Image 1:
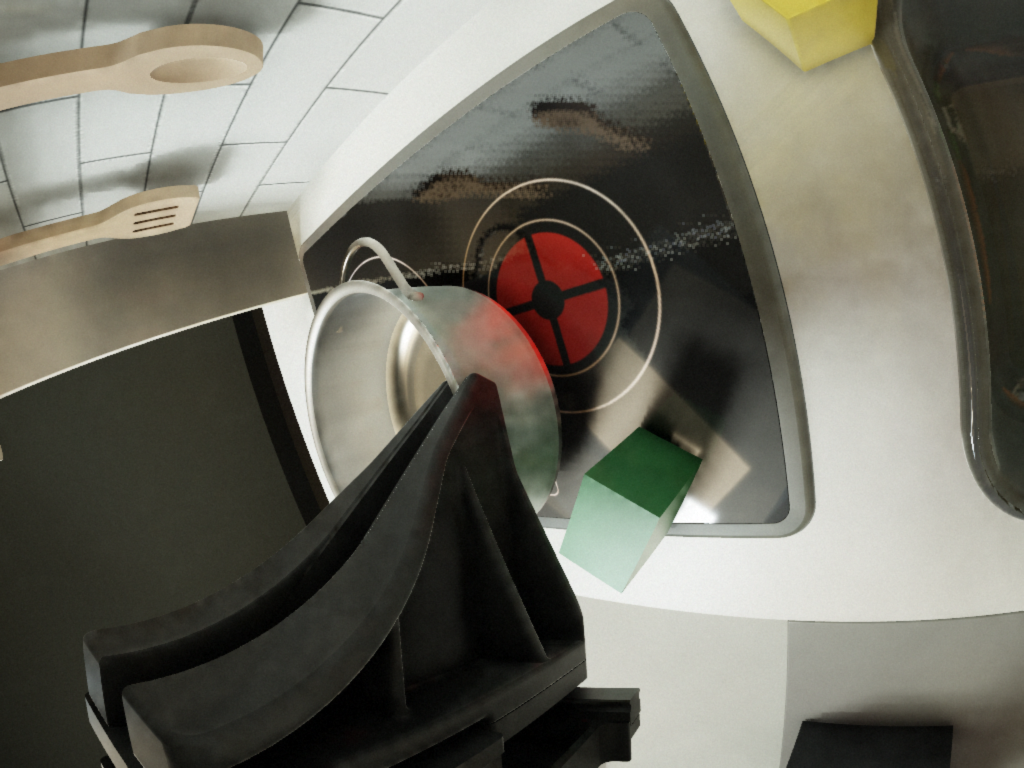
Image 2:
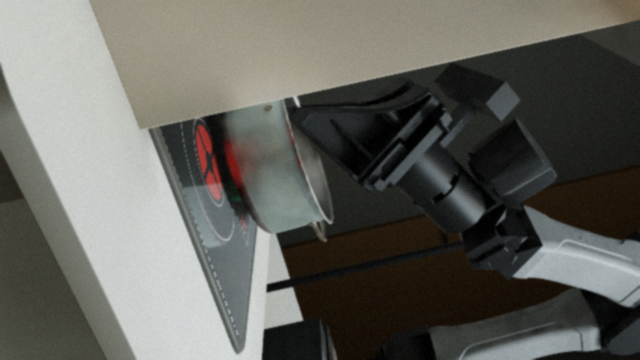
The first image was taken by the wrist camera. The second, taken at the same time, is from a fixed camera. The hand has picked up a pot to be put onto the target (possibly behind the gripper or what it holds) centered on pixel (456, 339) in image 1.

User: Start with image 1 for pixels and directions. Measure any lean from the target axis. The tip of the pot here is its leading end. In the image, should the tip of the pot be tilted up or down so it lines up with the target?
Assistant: up
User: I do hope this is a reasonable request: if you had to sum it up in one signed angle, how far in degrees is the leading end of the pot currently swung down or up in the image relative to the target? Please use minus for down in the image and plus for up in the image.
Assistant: -5.3°
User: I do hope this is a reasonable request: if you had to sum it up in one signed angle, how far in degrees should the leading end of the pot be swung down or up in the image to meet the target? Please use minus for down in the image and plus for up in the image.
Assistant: +5.3°
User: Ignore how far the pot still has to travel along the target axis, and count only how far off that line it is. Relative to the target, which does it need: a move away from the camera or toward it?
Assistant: away
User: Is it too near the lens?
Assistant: Yes
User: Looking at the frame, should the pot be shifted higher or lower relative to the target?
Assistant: Higher
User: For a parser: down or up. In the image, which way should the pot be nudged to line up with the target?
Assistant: up
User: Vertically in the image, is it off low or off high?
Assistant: Low
